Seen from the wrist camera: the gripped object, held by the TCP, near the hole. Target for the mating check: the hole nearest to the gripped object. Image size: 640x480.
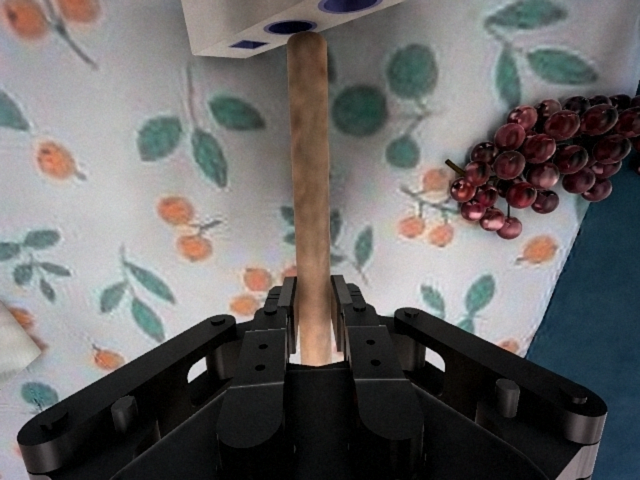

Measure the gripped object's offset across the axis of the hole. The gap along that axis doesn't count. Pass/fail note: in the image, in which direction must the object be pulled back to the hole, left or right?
Left
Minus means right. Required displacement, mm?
6 mm
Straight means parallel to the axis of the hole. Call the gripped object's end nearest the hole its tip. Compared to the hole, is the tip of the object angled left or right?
Right.
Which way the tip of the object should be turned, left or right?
It should be turned to the left.
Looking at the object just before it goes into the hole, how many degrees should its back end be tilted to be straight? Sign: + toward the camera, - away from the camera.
-8.3°
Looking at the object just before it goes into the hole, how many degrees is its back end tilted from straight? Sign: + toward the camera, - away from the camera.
+8.3°
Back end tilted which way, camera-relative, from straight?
Toward the camera.
